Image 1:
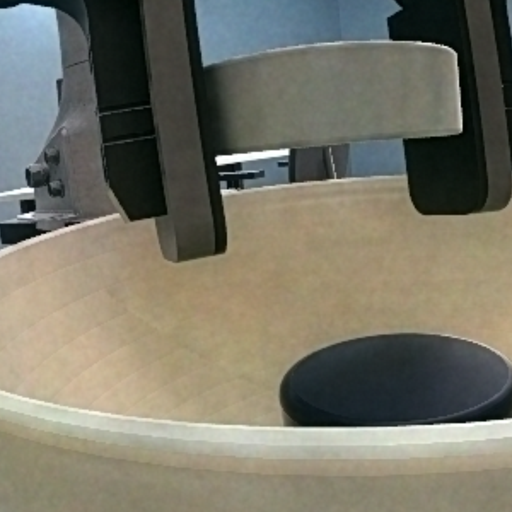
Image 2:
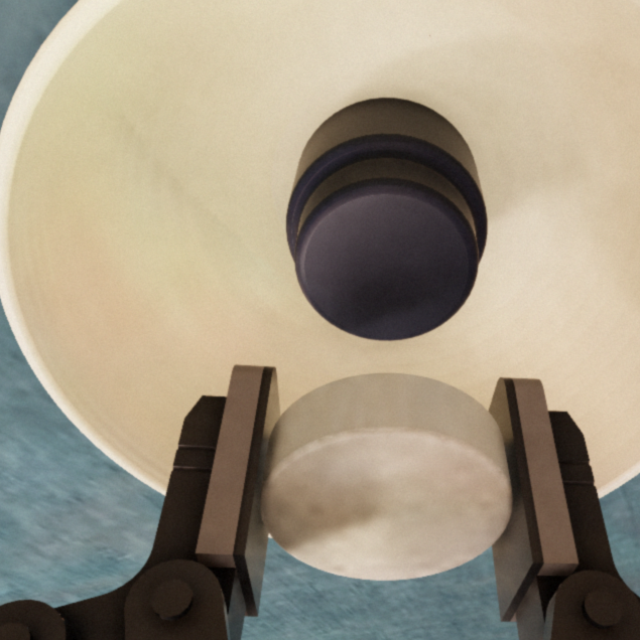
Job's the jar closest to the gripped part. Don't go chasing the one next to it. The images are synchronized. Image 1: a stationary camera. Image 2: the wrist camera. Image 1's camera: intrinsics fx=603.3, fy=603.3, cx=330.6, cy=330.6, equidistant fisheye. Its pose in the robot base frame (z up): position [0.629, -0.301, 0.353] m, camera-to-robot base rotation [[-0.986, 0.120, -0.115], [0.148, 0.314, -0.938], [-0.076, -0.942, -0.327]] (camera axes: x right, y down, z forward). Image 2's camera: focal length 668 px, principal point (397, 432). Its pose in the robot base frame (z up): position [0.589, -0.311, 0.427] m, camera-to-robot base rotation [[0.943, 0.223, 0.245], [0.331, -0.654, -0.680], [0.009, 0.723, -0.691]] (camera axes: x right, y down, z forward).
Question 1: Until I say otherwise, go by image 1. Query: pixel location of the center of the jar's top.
(399, 369)

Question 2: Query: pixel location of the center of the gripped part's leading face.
(329, 142)

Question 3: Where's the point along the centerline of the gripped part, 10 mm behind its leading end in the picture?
(322, 77)

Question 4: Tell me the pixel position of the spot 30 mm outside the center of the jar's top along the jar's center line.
(388, 151)

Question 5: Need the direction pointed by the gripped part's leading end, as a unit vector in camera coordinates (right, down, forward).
[0.09, 0.94, 0.32]

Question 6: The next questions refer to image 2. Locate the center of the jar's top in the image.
(386, 272)

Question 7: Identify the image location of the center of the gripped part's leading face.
(386, 457)

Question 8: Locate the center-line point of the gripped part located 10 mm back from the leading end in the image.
(386, 504)

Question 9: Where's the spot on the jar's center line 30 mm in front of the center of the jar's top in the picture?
(386, 380)

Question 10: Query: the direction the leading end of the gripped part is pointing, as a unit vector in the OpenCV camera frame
[-0.02, -0.73, 0.68]

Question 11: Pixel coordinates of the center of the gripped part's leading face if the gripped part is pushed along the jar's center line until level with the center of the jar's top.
(386, 342)

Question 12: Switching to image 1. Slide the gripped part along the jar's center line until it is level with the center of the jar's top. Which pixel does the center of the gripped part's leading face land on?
(343, 338)

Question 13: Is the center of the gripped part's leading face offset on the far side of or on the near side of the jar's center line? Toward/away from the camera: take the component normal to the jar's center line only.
Far side

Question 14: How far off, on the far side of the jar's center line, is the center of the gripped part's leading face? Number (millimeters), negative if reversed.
14.5

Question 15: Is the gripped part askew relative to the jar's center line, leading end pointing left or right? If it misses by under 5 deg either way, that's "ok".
ok

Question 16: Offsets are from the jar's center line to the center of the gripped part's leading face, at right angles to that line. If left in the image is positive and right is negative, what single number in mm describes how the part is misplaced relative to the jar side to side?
+8.1 mm

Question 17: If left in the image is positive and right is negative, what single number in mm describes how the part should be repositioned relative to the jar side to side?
-8.1 mm
